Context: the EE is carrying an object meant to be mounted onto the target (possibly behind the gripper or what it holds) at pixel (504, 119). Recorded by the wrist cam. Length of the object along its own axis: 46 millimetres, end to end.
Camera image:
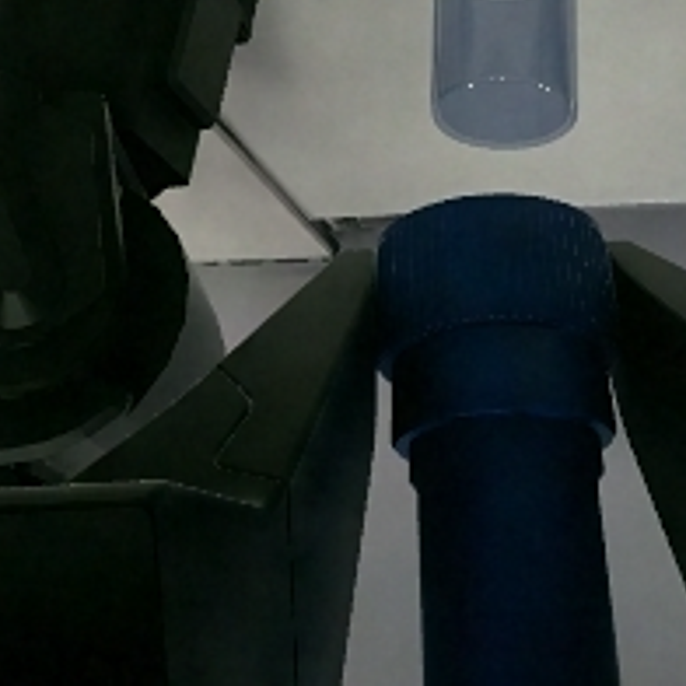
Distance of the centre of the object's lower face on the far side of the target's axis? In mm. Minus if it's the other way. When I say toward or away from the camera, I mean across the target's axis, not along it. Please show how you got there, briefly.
Leading end at (489, 248), target at (504, 119)
Gap along the axis ≈ 19.5 mm
Pushed straight on, it lands at (491, 107)
Its miss has a component of 11.1 px toward the camera
Scale that way ≈ 3.55 px/mm
Offset = 11.1 / 3.55 = 3.1 mm
Final answer: -3.1
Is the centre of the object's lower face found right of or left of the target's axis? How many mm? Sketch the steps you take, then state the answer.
Leading end at (489, 248), target at (504, 119)
Gap along the axis ≈ 19.5 mm
Pushed straight on, it lands at (491, 107)
Its miss has a component of 13.2 px left
Scale that way ≈ 7.31 px/mm
Offset = 13.2 / 7.31 = 1.8 mm
Final answer: 1.8 mm left
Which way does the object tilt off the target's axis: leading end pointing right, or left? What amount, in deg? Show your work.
Leading end at (489, 248)
30 mm back along its center line: (510, 534)
If it were straight, that would be at (486, 538)
The difference has a component of 23.9 px right
At about 10.04 px/mm, that's 23.9 / 10.04 = 2.4 mm
Its back end leans asin(2.4 / 30) = 5° that way, so its leading end points left
Final answer: 5° left
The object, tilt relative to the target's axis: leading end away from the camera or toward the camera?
away
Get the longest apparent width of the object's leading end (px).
229
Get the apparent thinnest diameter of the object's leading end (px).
103
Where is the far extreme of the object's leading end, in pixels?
(490, 294)
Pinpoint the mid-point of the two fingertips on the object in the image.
(468, 286)
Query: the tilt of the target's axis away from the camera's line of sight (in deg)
62
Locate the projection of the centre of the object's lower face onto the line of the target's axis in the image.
(504, 257)
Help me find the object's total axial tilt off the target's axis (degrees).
7
